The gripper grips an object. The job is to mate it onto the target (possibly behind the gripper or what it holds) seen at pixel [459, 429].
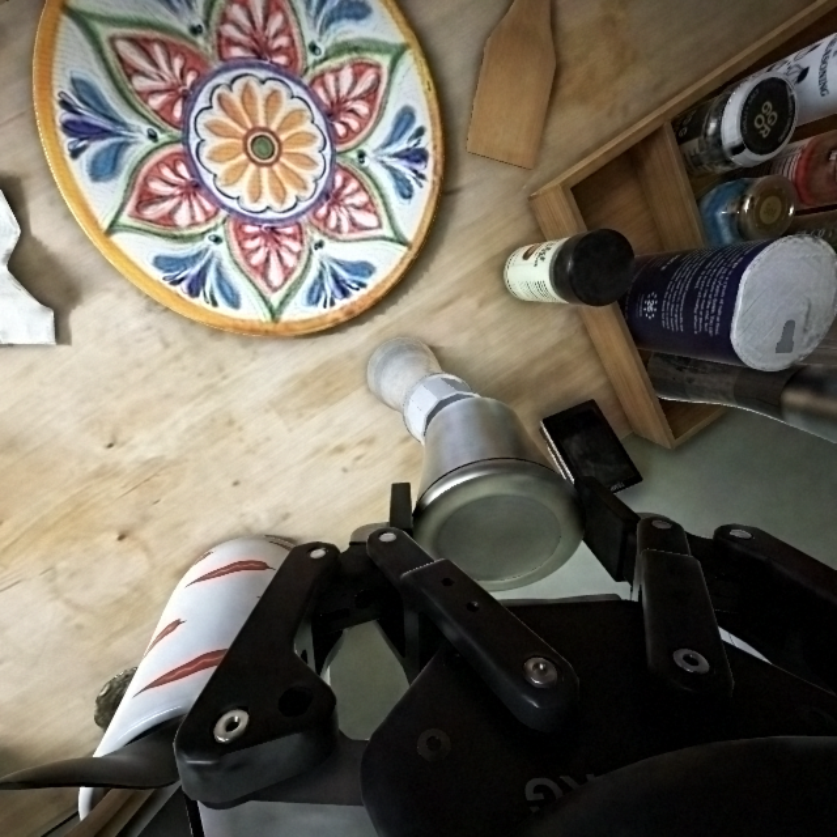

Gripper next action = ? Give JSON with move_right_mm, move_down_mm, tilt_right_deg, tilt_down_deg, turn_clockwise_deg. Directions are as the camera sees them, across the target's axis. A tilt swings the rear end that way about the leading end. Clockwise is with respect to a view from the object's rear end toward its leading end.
{"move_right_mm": 0.8, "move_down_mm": 2.5, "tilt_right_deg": 10, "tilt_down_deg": -16, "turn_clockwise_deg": 0}
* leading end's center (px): (473, 439)
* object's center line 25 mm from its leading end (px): (481, 472)
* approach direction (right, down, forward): [-0.22, -0.27, 0.94]
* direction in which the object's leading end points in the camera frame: [-0.03, -0.54, 0.84]
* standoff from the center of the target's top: 24 mm
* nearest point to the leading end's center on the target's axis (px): (475, 444)
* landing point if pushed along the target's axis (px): (458, 425)
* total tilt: 19°
